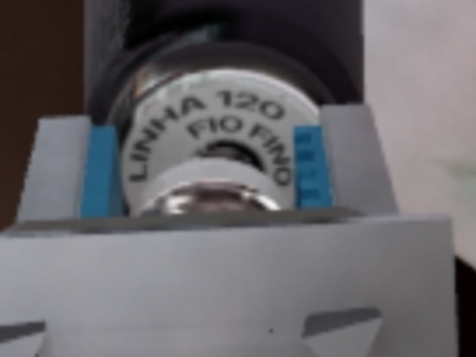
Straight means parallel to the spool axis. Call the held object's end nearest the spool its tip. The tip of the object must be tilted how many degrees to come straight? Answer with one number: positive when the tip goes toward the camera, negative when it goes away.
+13.5°

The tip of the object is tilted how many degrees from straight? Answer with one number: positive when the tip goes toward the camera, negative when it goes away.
-13.5°

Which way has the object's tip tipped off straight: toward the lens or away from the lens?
Away from the lens, by 13.5°.

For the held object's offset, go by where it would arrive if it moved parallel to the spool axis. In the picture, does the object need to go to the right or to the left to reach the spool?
It needs to go to the right.

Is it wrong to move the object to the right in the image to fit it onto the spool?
No
